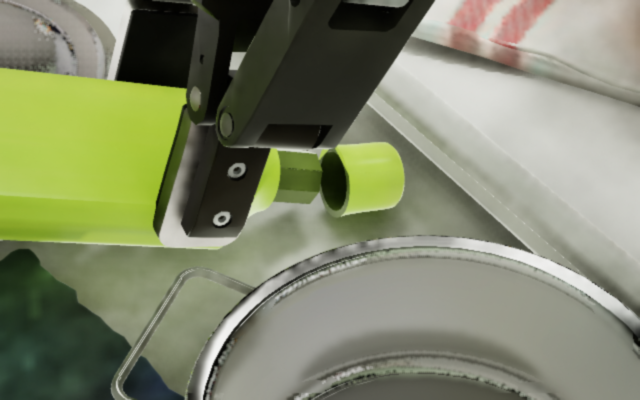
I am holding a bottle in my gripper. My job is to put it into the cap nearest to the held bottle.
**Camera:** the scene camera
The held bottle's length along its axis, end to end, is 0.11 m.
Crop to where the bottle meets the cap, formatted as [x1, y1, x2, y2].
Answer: [230, 110, 390, 270]
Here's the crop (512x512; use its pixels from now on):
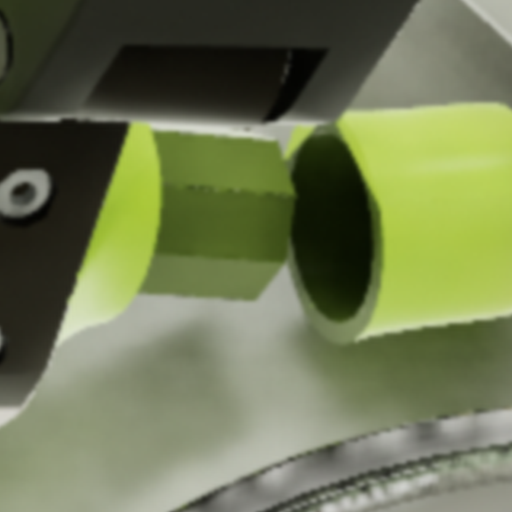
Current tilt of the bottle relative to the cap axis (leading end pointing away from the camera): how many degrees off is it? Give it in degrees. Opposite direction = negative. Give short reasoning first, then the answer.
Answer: If it were straight, the bottle would be seen about 66° from end-on
It's seen about 60° from end-on
Its rear end leans 66 - 60 = 6° towards the camera, so its leading end points away from the camera
Answer: 6
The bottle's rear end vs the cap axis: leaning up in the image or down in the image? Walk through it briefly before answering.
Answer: Leading end at [250, 215]
10 mm back along its center line: [146, 207]
If it were straight, that would be at [141, 227]
The difference has a component of 18.9 px up in the image
At about 12.04 px/mm, that's 18.9 / 12.04 = 1.6 mm
Its rear end leans asin(1.6 / 10) = 9° that way, so its leading end points down in the image
Answer: up
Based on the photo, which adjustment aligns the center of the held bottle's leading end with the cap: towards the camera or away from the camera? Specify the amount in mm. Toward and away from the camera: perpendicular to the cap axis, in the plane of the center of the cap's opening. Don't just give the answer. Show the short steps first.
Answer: Leading end at [250, 215], cap at [330, 226]
Gap along the axis ≈ 4.3 mm
Pushed straight in, it lands at [296, 210]
Its miss has a component of 32.1 px away from the camera
Scale that way ≈ 5.06 px/mm
Offset = 32.1 / 5.06 = 6.3 mm
Answer: towards, 6.3 mm
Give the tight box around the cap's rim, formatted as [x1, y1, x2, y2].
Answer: [289, 131, 373, 322]
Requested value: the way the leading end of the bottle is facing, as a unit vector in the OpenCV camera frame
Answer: [0.86, 0.06, 0.51]
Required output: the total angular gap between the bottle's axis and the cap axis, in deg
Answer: 11°
